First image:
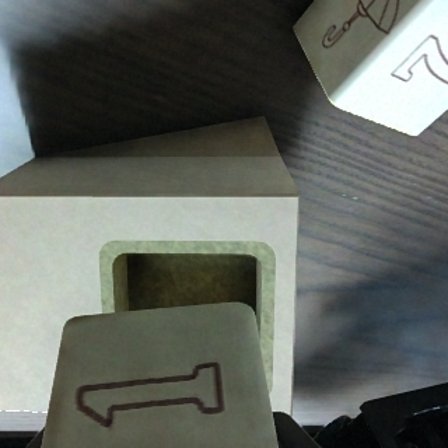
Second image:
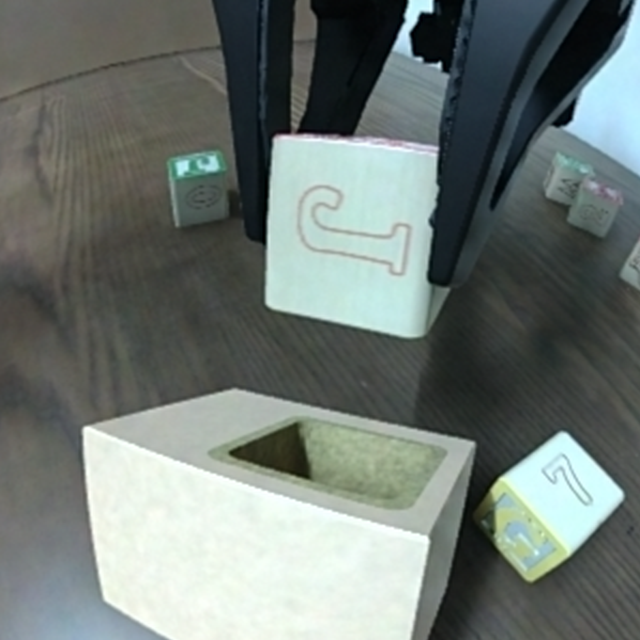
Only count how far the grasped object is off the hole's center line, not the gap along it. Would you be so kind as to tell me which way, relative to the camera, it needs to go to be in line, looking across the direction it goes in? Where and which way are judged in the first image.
Away from the camera
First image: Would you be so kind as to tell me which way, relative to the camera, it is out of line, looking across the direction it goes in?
Toward the camera
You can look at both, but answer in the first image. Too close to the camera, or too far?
Too close.
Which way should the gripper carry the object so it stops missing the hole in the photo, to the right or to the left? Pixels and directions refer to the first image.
It should carry it to the right.
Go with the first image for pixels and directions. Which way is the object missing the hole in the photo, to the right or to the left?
It's missing it to the left.
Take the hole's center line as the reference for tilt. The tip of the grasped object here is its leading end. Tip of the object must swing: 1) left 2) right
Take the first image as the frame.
2
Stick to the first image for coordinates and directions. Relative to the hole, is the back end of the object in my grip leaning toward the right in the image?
Yes
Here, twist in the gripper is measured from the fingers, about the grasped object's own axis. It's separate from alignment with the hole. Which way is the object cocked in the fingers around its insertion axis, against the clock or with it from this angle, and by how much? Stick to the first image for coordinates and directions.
Against the clock, 6°
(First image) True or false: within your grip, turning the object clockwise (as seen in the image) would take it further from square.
False
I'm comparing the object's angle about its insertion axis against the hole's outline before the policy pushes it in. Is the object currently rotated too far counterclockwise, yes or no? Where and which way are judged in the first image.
Yes.
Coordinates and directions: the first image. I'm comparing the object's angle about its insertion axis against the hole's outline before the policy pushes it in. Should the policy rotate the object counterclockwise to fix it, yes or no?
No.
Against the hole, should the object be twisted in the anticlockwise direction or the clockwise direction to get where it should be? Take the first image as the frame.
clockwise
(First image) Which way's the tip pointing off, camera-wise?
Toward the camera.
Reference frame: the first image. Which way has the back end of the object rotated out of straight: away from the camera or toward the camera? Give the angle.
Away from the camera, 20°
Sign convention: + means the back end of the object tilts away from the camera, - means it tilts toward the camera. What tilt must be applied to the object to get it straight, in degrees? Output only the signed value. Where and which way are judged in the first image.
-20
